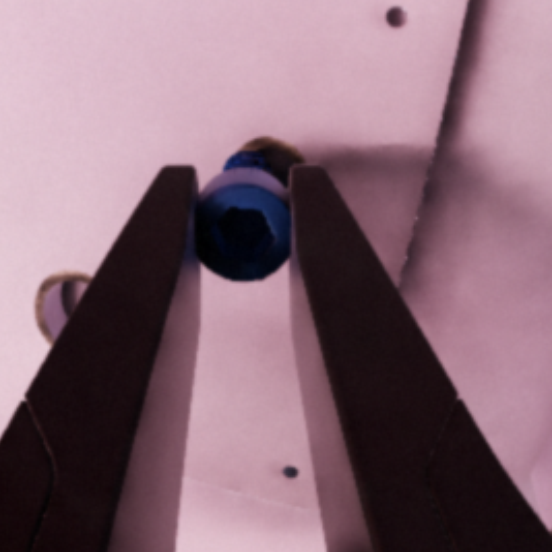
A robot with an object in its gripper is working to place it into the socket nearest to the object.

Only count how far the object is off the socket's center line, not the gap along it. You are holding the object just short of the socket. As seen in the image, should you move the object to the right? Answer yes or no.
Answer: Yes
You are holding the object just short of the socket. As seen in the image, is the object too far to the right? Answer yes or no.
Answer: No
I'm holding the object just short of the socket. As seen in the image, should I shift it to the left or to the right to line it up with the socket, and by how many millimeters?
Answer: To the right, 3.4 mm
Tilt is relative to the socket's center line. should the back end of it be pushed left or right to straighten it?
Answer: left
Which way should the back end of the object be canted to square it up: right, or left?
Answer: It should be canted left.
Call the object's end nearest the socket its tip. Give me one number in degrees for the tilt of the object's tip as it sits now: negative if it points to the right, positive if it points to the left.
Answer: +12°
